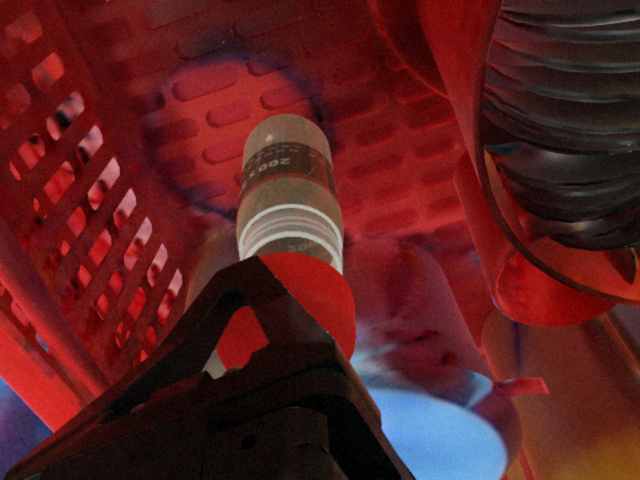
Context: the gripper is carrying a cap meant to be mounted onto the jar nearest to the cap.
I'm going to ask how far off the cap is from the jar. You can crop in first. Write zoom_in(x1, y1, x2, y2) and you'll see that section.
zoom_in(170, 170, 410, 410)
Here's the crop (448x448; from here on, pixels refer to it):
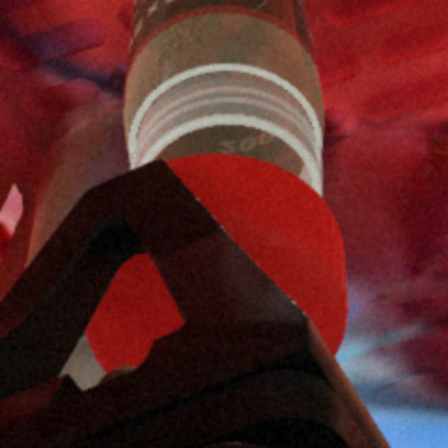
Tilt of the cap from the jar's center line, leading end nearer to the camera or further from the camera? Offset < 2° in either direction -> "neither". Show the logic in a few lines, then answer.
If it were straight, the cap would be seen about 39° from end-on
It's seen about 39° from end-on
Its back end leans 39 - 39 = 0°
Answer: neither
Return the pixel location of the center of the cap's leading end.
(216, 258)
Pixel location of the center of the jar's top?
(227, 197)
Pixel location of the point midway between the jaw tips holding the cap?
(197, 285)
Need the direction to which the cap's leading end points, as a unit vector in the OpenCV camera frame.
[-0.04, -0.55, 0.84]
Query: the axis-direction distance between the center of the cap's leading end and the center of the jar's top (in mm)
17.4 mm
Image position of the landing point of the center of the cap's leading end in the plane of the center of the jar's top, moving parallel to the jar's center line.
(214, 196)
